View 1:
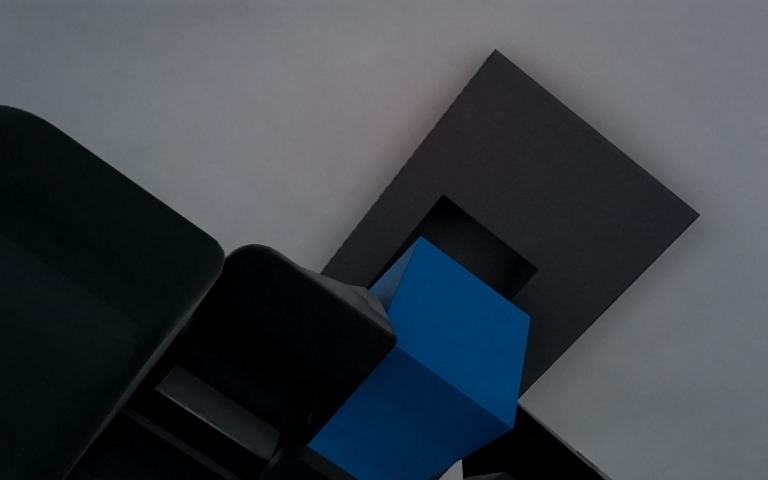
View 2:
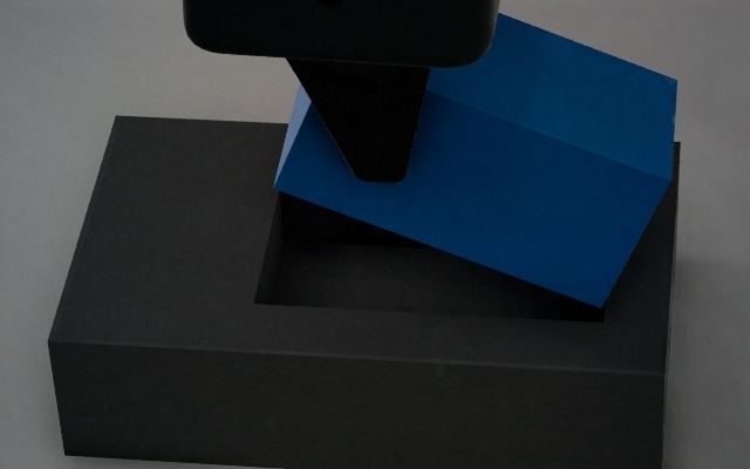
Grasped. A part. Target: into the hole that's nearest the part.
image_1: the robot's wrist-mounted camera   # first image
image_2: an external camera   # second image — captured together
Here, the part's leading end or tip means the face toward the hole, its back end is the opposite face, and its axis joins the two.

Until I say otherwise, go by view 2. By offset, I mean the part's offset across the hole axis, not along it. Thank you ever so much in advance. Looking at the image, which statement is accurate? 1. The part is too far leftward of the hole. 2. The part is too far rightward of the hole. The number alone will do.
2
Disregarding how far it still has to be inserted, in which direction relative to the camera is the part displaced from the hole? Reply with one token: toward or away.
toward
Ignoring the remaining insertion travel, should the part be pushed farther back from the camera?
Yes.
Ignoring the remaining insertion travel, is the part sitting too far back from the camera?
No.
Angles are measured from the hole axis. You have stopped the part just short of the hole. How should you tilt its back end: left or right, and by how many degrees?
Left, 22°
